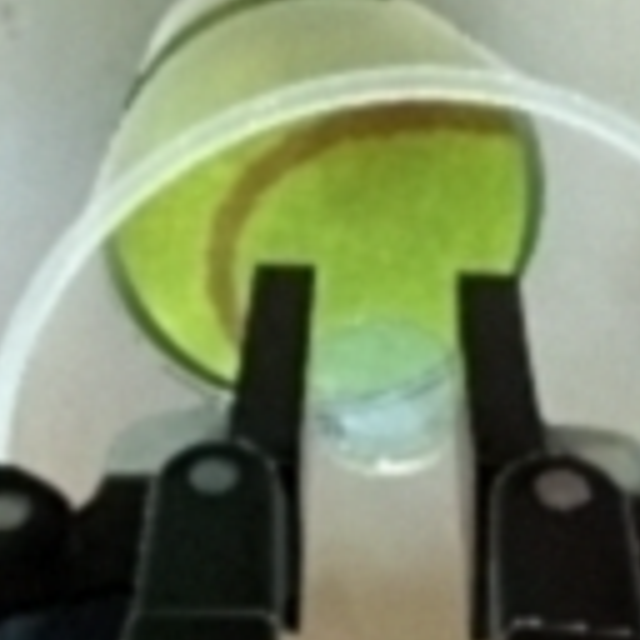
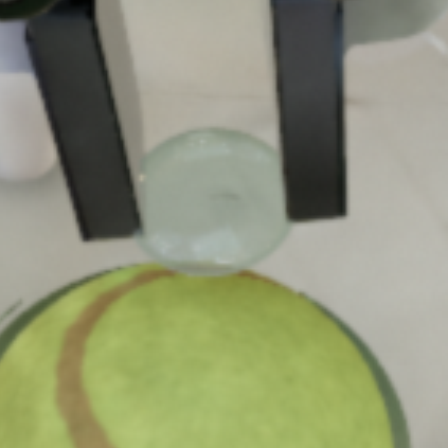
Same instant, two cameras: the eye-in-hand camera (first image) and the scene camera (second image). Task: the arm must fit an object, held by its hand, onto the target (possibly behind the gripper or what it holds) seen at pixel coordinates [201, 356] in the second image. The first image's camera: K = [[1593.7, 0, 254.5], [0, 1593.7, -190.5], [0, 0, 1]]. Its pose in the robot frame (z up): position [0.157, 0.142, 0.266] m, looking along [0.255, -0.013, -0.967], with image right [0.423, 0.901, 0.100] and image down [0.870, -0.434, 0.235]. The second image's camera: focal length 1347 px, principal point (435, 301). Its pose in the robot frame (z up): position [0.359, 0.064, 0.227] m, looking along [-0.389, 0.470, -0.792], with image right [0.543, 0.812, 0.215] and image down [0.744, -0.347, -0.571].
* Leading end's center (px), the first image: (381, 380)
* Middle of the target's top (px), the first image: (349, 290)
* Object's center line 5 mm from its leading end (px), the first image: (381, 406)
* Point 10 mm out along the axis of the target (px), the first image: (361, 330)
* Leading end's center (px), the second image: (214, 215)
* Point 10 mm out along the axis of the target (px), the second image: (207, 315)
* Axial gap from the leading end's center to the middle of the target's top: 26.5 mm
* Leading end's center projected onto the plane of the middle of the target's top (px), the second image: (197, 335)
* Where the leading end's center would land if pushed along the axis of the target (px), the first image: (347, 267)
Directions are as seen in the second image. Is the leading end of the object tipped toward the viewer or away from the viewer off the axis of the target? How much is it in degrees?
Away, 3°
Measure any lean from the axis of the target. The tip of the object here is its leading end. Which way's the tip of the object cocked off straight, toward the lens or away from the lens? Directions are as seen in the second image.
Away
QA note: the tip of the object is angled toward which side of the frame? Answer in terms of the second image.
Right
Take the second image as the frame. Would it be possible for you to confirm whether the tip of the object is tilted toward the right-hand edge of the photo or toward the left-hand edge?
It is tilted toward the right-hand edge.
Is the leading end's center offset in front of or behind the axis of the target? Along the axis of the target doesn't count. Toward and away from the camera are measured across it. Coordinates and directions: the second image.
Behind
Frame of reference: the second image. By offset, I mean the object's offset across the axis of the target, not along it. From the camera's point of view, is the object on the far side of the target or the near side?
The far side
